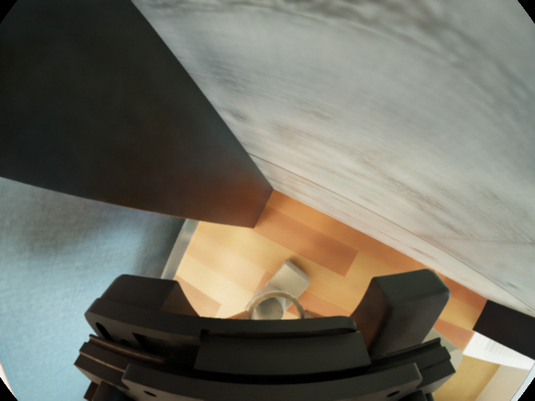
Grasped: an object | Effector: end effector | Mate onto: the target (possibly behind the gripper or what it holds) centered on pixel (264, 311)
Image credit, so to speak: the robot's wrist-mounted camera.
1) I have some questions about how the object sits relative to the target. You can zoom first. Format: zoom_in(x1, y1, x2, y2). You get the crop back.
zoom_in(230, 270, 340, 380)
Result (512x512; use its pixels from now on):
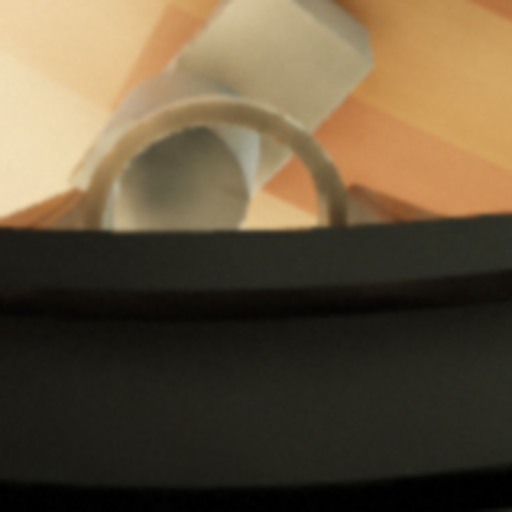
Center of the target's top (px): [162, 194]
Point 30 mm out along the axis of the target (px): [129, 273]
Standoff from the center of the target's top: 5 mm
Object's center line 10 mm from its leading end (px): [215, 225]
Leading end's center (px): [215, 214]
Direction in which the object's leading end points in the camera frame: [0.04, 0.34, 0.94]
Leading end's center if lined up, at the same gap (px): [157, 207]
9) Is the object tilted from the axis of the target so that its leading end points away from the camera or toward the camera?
Away
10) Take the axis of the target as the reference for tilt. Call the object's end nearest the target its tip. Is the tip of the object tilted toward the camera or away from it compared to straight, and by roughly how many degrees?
Away from the camera, 15.0°
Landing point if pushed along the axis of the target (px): [219, 201]
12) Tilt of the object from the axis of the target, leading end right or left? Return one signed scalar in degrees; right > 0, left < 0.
-1.7
